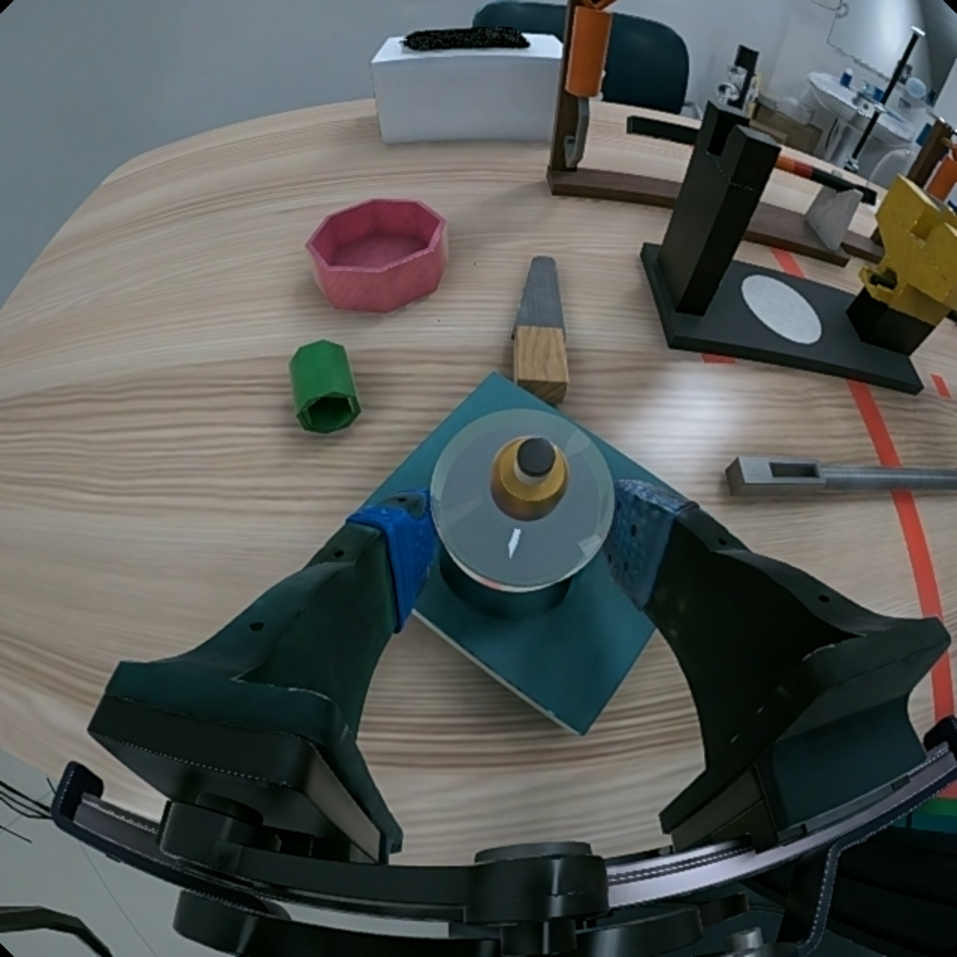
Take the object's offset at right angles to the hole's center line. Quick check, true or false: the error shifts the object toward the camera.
False
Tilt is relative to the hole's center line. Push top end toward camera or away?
away
